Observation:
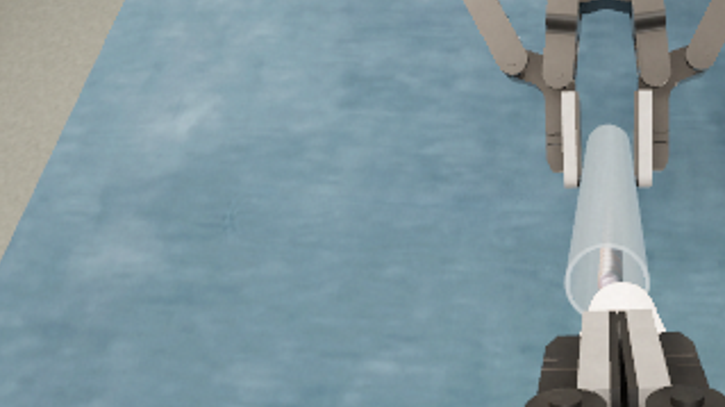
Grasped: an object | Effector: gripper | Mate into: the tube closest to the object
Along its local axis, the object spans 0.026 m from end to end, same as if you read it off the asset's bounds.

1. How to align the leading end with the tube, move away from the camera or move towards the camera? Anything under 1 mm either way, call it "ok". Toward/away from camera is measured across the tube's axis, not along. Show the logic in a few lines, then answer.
Leading end at (621,311), tube at (607,284)
Gap along the axis ≈ 10.6 mm
Pushed straight in, it lands at (620,295)
Its miss has a component of 11.3 px away from the camera
Scale that way ≈ 3.78 px/mm
Offset = 11.3 / 3.78 = 3.0 mm
Final answer: towards
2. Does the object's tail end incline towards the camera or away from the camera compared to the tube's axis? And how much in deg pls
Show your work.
Leading end at (621,311)
10 mm back along its center line: (622,329)
If it were straight, that would be at (622,328)
The difference has a component of 1.3 px away from the camera
At about 4.15 px/mm, that's 1.3 / 4.15 = 0.3 mm
Its tail end leans asin(0.3 / 10) = 2° that way, so its leading end points towards the camera
Final answer: 2° away
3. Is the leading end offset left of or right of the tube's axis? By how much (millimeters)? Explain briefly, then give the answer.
Leading end at (621,311), tube at (607,284)
Gap along the axis ≈ 10.6 mm
Pushed straight in, it lands at (620,295)
Its miss has a component of 13.4 px right
Scale that way ≈ 4.02 px/mm
Offset = 13.4 / 4.02 = 3.3 mm
Final answer: 3.3 mm right
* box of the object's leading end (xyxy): [589, 281, 654, 340]
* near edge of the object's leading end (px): (620,281)
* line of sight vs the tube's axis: 20°
